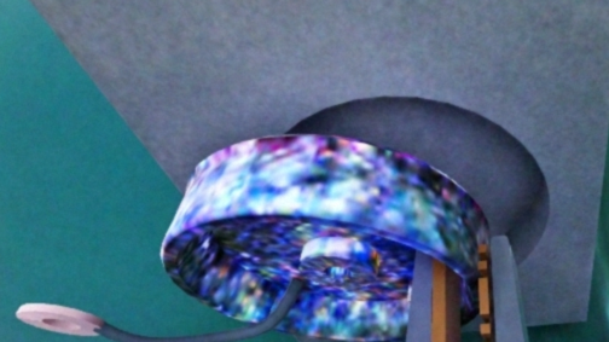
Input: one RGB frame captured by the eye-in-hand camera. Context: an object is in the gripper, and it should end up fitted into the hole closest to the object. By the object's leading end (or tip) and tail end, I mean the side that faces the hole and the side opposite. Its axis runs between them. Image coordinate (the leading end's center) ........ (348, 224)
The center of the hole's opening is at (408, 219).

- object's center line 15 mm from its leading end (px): (337, 277)
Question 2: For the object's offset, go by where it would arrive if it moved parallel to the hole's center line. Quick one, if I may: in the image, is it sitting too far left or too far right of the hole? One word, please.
left
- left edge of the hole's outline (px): (258, 198)
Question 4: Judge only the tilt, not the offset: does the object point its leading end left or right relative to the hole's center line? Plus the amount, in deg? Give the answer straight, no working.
1° right
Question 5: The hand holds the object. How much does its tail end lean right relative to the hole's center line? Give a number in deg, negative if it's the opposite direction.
-1
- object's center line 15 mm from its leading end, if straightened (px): (338, 271)
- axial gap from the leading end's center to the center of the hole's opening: 6.3 mm
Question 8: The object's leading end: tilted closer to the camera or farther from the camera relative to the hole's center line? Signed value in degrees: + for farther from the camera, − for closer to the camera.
-11
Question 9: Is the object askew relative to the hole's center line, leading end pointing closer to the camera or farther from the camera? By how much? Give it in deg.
11° closer
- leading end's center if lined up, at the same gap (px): (406, 236)
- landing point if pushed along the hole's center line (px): (352, 207)
